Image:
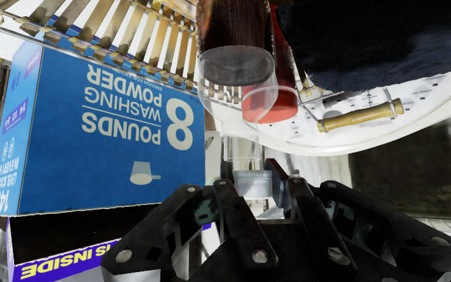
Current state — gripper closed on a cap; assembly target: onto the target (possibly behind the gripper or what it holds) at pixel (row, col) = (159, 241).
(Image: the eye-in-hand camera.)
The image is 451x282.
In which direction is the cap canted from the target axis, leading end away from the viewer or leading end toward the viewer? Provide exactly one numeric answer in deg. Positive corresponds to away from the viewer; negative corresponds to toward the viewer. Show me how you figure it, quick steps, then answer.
If it were straight, the cap would be seen about 86° from end-on
It's seen about 87° from end-on
Its rear end leans 87 - 86 = 1° away from the viewer, so its leading end points toward the viewer
=> -1
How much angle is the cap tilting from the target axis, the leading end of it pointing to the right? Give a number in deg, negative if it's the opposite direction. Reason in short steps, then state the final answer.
Leading end at (250,171)
10 mm back along its center line: (251,184)
If it were straight, that would be at (251,184)
The difference has a component of 0.1 px to the left
At about 1.37 px/mm, that's 0.1 / 1.37 = 0.1 mm
Its rear end leans asin(0.1 / 10) = 1° that way, so its leading end points to the right
=> 1
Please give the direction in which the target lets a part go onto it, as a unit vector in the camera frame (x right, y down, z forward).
[-0.02, -0.98, 0.21]
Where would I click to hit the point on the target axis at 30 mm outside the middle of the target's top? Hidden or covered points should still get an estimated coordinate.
(243,203)
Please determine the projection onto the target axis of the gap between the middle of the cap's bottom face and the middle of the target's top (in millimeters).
7.7
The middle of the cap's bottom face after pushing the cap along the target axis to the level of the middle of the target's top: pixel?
(250,160)
